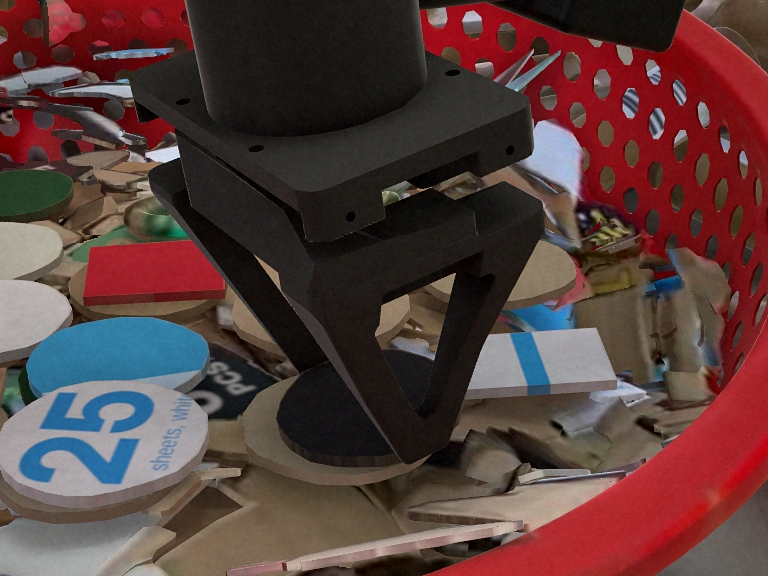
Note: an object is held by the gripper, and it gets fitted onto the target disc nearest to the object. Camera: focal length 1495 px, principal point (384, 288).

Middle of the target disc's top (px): (344, 416)
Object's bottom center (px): (370, 411)
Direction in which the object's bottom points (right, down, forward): [0.12, 0.86, 0.50]
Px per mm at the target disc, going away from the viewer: 1.8
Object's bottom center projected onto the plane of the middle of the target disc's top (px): (370, 421)
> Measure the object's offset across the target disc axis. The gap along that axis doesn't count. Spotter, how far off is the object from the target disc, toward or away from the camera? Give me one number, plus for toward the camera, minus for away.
+3.1 mm
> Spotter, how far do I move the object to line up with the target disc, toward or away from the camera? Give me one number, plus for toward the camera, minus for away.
-3.1 mm
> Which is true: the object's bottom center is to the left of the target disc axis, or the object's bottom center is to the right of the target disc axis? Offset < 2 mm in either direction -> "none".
Right
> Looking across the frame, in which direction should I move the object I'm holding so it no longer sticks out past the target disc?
To the left.
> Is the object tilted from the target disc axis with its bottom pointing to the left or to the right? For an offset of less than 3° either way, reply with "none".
Right
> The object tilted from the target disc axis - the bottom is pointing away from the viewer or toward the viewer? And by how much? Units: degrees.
3° away
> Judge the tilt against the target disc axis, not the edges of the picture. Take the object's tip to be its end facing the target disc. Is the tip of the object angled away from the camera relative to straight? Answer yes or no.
yes
